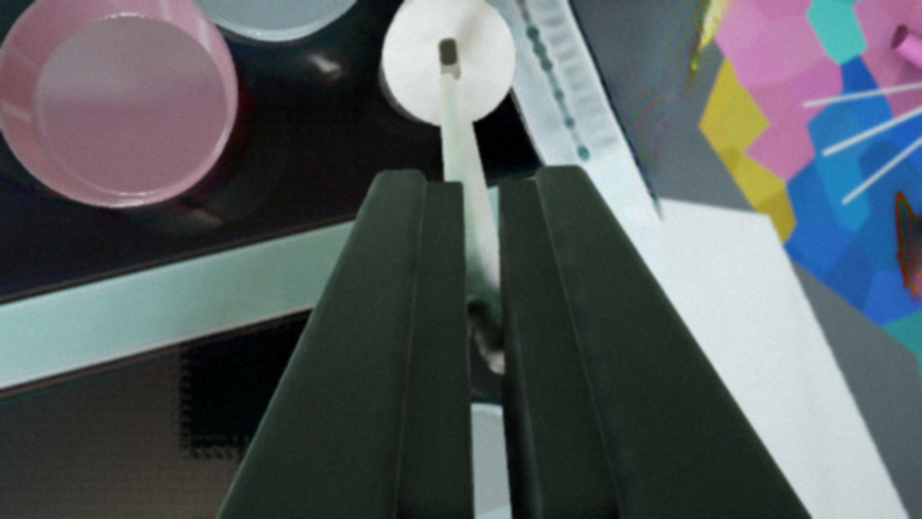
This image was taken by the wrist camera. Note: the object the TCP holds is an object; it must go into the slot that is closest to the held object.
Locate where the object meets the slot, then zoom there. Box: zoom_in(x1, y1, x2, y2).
zoom_in(380, 0, 530, 150)
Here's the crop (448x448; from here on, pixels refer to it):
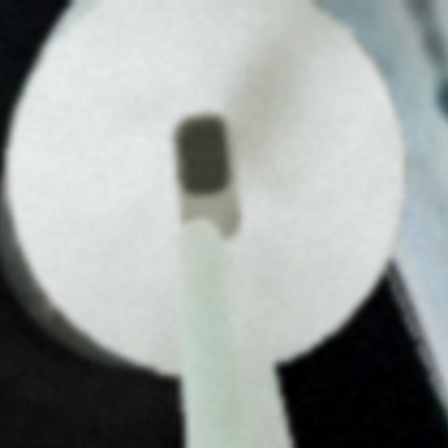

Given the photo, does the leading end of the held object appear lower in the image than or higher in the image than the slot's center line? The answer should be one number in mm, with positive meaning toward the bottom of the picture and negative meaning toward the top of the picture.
3.4

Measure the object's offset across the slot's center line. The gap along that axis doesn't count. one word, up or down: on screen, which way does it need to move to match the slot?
up

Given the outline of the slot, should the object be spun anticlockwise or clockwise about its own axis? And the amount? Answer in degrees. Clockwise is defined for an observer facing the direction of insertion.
24° clockwise

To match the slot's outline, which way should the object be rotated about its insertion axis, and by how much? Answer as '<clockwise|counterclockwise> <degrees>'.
clockwise 24

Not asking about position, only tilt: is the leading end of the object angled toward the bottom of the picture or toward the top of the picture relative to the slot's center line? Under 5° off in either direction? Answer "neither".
neither

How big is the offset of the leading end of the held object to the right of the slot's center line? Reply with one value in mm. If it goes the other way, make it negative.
0.2

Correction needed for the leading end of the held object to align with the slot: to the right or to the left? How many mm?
0.2 mm left

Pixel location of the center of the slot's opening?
(207, 179)

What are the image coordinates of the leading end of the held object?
(218, 276)

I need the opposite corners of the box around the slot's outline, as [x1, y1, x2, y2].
[173, 113, 240, 244]

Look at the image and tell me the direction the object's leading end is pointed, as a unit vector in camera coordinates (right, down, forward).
[-0.03, -0.35, 0.93]

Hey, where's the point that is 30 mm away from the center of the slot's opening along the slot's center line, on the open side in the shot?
(217, 236)

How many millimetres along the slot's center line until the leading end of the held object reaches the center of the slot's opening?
Hard to tell from nearly end-on: about 19 to 39 mm. A look from the side would settle it.
